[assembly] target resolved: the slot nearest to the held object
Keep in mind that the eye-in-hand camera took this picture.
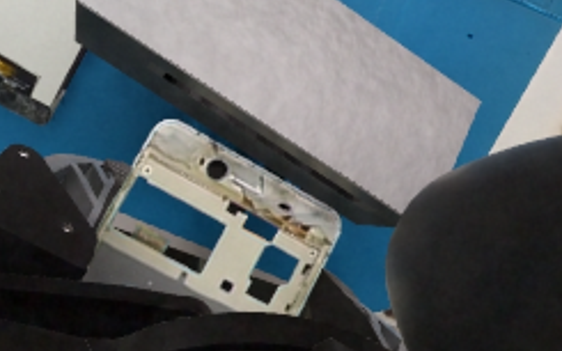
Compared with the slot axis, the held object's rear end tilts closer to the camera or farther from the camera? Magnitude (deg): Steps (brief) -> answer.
If it were straight, the held object would be seen about 77° from end-on
It's seen about 86° from end-on
Its rear end leans 86 - 77 = 9° farther from the camera, so its leading end points closer to the camera
So: 9° farther
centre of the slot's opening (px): (263, 140)
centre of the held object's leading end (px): (256, 165)
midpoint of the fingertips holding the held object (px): (216, 238)
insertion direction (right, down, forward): [0.50, -0.81, 0.31]
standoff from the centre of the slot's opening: 4.8 mm
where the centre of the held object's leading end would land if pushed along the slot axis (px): (263, 153)
